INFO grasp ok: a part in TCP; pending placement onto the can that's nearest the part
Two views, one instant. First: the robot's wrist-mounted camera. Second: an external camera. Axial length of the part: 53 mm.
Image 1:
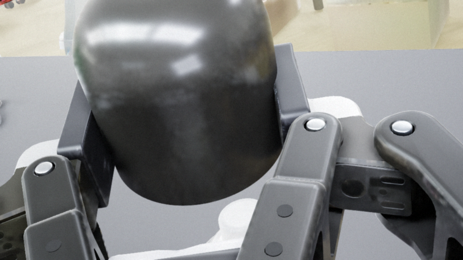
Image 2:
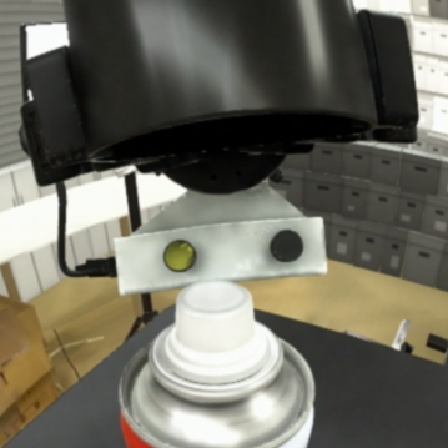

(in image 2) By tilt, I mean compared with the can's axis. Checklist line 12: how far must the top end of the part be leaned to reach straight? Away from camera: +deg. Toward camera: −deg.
-10.9°
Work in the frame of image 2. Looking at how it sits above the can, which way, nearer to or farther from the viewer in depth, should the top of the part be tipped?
Toward the viewer
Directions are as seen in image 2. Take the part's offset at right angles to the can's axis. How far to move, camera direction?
1.0 mm toward the camera.
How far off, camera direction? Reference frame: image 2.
1.0 mm too far from the camera.
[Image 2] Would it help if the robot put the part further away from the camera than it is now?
No
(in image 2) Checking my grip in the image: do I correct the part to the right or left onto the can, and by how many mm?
Left, 4.6 mm
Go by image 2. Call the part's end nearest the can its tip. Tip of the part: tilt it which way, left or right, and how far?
5.5° to the left
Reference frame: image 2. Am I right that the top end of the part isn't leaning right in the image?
Yes
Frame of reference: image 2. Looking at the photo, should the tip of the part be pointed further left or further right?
It should be pointed further left.
